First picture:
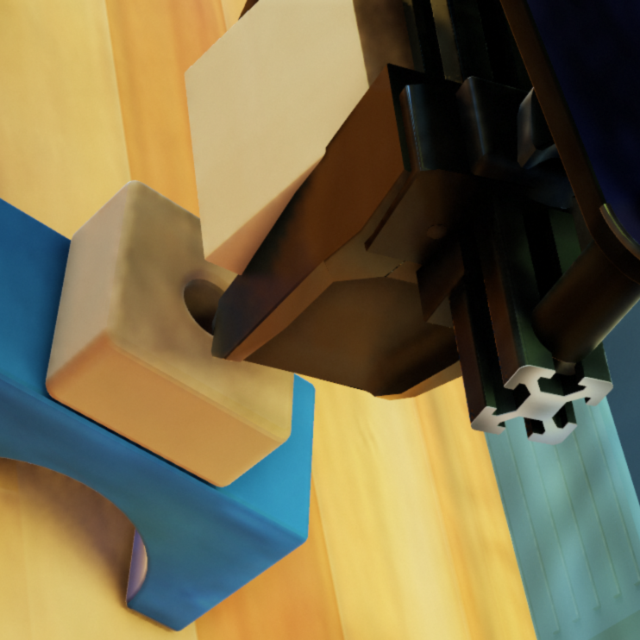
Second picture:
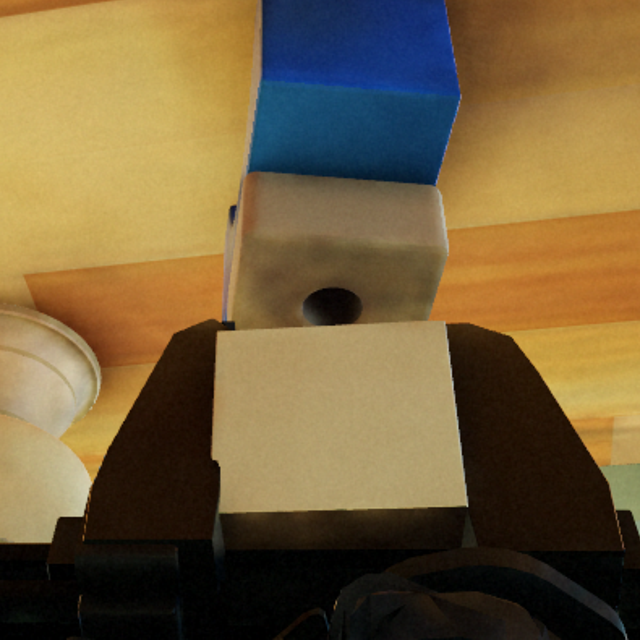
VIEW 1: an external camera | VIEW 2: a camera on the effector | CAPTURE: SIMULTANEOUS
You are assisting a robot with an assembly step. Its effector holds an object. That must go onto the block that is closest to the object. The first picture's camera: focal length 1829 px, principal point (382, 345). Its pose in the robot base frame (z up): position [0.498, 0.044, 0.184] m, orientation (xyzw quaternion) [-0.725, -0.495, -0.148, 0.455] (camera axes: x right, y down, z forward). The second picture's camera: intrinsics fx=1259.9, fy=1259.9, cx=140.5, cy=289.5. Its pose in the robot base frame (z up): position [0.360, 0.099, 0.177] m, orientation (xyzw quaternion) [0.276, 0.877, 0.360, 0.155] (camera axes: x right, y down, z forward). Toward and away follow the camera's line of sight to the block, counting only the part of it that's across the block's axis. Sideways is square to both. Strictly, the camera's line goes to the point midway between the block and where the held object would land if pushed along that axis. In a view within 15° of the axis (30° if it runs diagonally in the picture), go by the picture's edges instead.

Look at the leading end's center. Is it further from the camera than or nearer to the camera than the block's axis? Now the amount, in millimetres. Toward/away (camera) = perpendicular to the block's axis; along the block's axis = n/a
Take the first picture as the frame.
2.9 mm nearer
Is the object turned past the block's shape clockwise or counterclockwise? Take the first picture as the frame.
counterclockwise
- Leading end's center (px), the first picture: (286, 206)
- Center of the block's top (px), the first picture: (211, 305)
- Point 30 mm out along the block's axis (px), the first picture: (365, 173)
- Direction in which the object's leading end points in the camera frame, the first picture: [-0.67, 0.51, 0.54]
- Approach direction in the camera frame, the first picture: [-0.67, 0.51, 0.54]
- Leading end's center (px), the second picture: (334, 394)
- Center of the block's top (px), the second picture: (332, 309)
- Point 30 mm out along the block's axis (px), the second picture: (339, 470)
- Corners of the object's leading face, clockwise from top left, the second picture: (216, 330), (445, 319), (442, 453), (238, 460)
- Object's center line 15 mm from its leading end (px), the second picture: (338, 484)
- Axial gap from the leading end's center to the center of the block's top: 20.3 mm
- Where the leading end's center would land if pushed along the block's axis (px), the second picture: (330, 289)
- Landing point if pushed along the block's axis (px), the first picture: (185, 294)
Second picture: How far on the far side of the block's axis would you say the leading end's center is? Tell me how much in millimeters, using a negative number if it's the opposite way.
-4.3
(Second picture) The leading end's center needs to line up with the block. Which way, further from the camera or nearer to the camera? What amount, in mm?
4.3 mm further
